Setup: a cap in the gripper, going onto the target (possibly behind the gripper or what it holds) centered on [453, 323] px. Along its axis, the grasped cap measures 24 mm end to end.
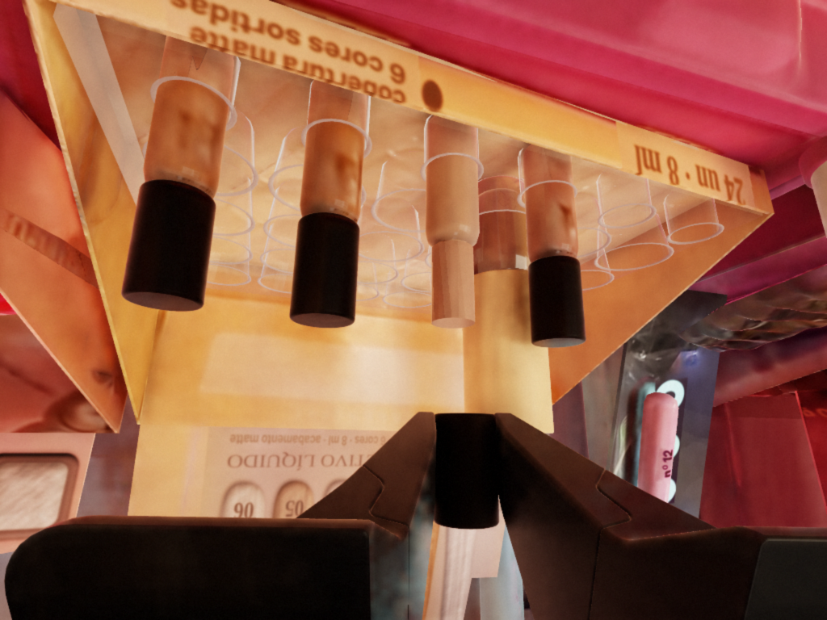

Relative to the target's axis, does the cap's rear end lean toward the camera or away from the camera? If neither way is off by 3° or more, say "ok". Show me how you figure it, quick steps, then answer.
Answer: If it were straight, the cap would be seen about 87° from end-on
It's seen about 88° from end-on
Its rear end leans 88 - 87 = 1° away from the camera, so its leading end points toward the camera
Answer: ok

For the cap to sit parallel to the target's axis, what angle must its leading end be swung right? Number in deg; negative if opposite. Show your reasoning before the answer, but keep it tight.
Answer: Leading end at x=464, y=413
20 mm back along its center line: x=466, y=504
If it were straight, that would be at x=466, y=504
The difference has a component of 0.2 px left
At about 4.45 px/mm, that's 0.2 / 4.45 = 0.0 mm
Its rear end leans asin(0.0 / 20) = 0° that way
Answer: 0

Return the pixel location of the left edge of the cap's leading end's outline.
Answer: x=433, y=413

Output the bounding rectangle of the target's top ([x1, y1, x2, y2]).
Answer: [431, 317, 474, 328]

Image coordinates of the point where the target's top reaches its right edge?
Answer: x=475, y=323

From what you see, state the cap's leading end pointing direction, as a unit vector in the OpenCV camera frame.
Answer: [0.01, -0.96, 0.27]

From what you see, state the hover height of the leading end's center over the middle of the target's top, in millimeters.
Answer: 22.4 mm

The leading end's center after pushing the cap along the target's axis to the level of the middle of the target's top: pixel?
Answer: x=462, y=323
